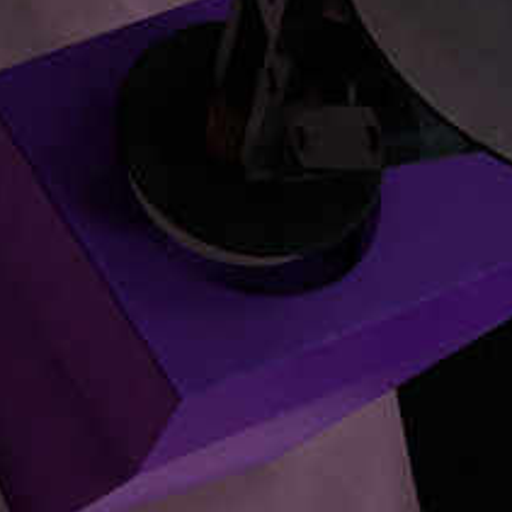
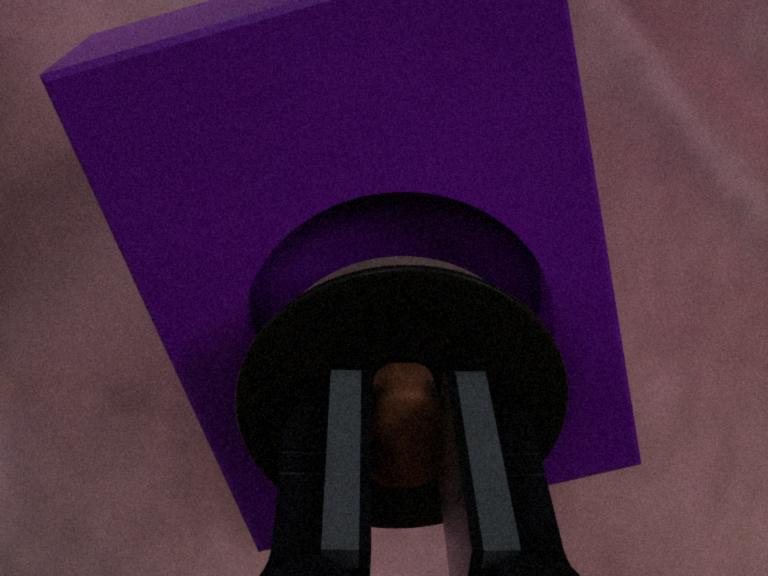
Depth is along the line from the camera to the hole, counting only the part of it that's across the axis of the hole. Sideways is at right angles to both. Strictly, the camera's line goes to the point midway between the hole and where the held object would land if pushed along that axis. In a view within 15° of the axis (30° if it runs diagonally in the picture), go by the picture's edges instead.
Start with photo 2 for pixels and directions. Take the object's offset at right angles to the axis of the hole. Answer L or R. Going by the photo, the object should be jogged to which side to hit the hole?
R
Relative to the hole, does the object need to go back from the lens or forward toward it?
Forward toward the lens, 4.3 mm.
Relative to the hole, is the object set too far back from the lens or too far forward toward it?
Too far back from the lens, 4.3 mm.
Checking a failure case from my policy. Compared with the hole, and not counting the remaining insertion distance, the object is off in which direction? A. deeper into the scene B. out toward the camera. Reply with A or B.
A
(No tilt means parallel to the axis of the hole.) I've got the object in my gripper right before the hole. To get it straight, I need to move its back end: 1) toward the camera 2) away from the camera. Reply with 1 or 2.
1
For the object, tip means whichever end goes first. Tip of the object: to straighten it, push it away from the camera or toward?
Away
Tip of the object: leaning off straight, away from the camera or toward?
Toward
